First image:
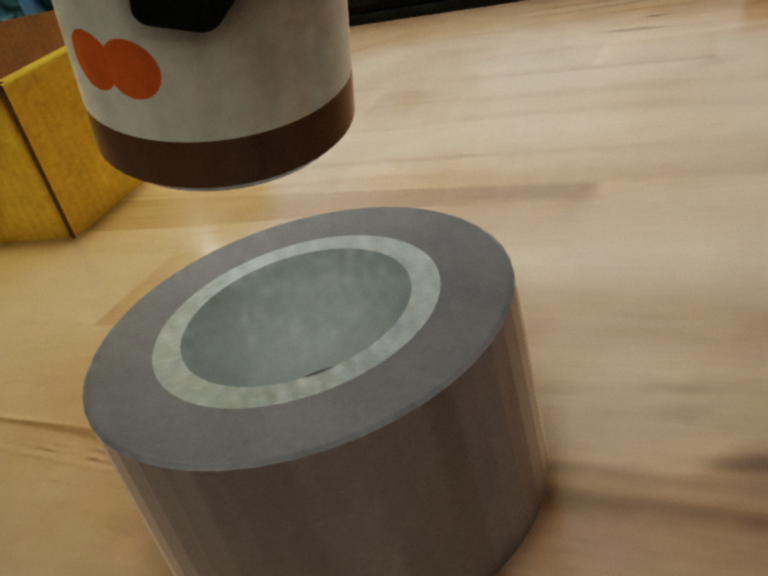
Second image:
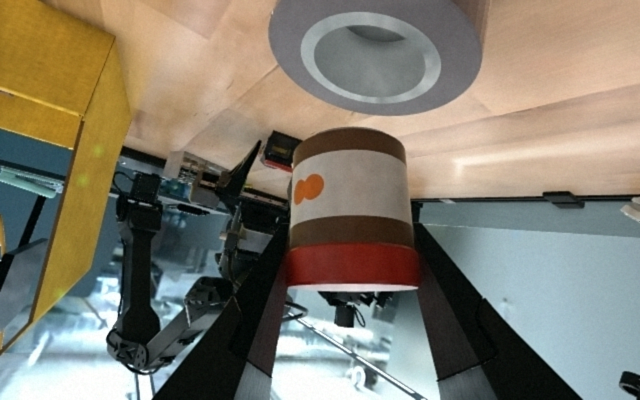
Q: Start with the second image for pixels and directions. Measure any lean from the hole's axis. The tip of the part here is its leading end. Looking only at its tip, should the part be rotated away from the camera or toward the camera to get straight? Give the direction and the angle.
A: Toward the camera, 9°

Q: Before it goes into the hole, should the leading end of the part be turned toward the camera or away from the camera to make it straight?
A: toward

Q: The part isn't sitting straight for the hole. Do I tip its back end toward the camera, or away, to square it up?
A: Away

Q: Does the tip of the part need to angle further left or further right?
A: Further right

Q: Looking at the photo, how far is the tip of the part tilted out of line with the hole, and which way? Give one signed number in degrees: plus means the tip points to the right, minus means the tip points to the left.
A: -13°

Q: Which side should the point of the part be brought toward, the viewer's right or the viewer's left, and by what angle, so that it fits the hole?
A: The viewer's right, 13°
